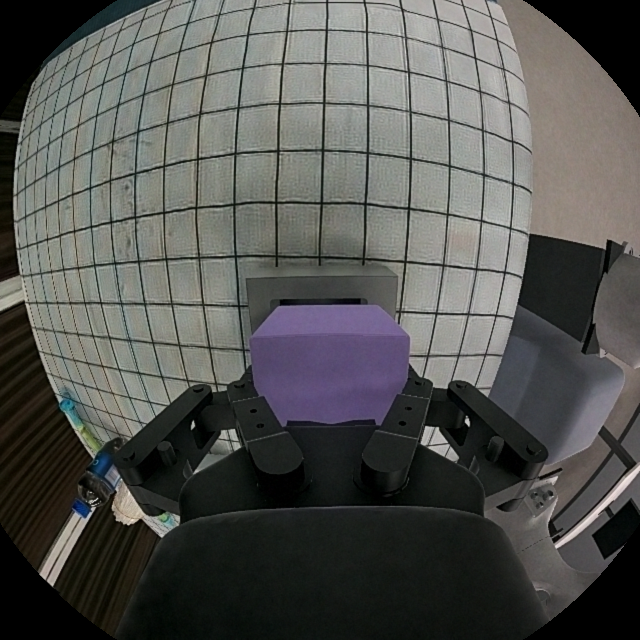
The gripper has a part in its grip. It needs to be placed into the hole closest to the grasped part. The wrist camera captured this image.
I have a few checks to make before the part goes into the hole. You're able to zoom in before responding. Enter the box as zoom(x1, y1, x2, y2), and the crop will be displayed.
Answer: zoom(220, 250, 440, 470)
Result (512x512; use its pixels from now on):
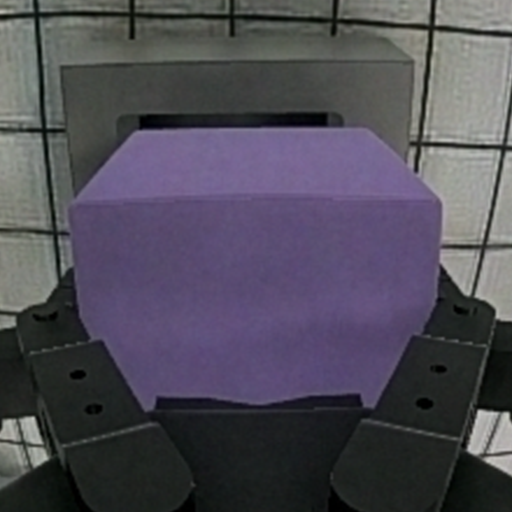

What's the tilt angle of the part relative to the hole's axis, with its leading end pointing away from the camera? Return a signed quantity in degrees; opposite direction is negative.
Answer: 7

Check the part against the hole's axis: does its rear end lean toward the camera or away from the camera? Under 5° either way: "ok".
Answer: Toward

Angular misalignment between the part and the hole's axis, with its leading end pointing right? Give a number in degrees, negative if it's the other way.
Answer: 0

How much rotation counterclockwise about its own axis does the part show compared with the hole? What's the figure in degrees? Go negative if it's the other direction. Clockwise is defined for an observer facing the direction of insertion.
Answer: 0

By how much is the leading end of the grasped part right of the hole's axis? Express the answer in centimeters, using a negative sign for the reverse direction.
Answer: 0.73

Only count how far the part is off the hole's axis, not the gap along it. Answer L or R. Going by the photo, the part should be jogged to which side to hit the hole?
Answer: L
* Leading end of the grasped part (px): [254, 239]
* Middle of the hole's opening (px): [231, 216]
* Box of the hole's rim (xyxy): [114, 112, 344, 303]
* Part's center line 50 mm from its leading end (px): [256, 320]
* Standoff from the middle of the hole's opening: 1.78 cm
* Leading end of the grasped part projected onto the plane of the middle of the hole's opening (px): [253, 213]
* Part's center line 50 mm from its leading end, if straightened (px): [256, 343]
